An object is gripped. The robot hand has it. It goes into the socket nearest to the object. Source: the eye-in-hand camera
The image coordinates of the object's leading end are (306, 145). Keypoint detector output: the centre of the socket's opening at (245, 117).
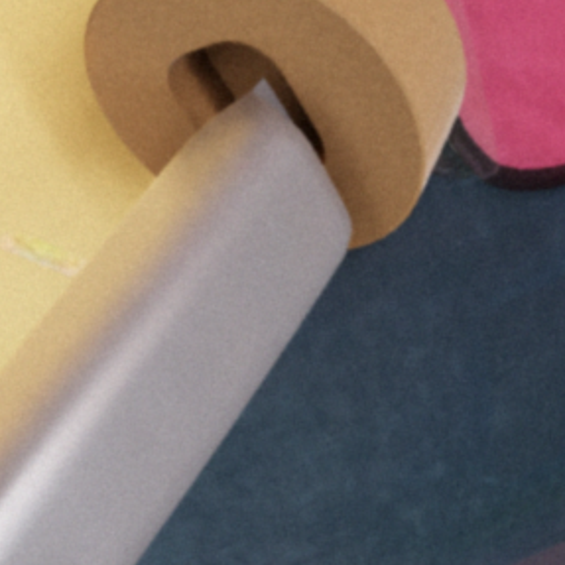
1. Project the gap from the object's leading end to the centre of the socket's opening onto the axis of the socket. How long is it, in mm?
2.9 mm
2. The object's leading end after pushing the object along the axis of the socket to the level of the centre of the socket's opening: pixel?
(310, 138)
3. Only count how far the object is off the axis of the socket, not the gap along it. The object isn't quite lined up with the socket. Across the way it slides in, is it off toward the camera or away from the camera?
toward
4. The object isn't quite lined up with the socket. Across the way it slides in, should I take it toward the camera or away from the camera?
away
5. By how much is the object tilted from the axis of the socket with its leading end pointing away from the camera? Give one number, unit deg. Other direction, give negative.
-3
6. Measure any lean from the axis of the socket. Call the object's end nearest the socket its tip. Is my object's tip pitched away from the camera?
No.
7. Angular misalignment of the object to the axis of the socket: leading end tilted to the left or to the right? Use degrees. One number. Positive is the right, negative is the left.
2
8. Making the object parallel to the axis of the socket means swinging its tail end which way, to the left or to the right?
Right
